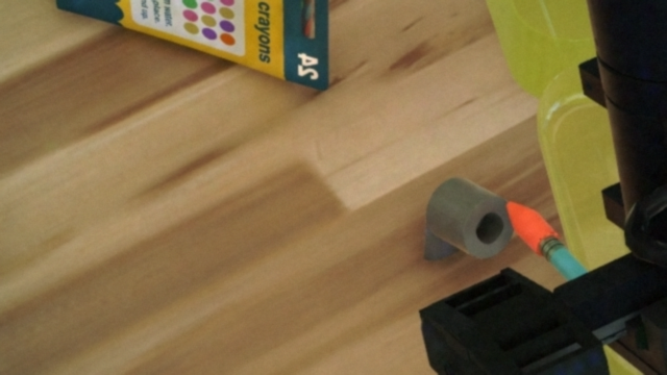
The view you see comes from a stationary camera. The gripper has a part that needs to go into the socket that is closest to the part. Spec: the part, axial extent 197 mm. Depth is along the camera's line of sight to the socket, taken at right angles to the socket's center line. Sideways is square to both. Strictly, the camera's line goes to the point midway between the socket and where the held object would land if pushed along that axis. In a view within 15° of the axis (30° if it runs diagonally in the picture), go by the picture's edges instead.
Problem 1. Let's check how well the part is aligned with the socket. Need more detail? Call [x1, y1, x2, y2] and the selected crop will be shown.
[430, 120, 580, 270]
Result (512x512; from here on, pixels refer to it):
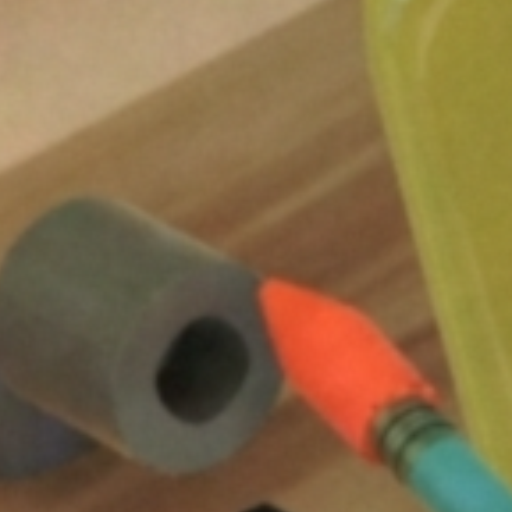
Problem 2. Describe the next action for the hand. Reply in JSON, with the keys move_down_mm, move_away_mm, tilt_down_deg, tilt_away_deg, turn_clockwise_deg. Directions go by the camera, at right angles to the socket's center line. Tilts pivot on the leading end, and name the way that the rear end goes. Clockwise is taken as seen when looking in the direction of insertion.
{"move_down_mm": 10.0, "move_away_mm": 0.3, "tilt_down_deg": -14, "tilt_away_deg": -2, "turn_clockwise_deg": 0}
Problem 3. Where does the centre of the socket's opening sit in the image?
(202, 370)
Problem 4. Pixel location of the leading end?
(284, 304)
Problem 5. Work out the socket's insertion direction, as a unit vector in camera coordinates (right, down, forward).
[-0.55, -0.32, 0.77]
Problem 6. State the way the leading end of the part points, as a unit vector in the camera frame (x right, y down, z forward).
[-0.45, -0.53, 0.72]
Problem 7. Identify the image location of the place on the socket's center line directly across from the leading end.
(239, 390)
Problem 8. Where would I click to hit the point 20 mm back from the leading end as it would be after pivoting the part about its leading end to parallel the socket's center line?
(405, 368)
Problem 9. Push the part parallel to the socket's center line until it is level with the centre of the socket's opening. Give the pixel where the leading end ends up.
(246, 284)
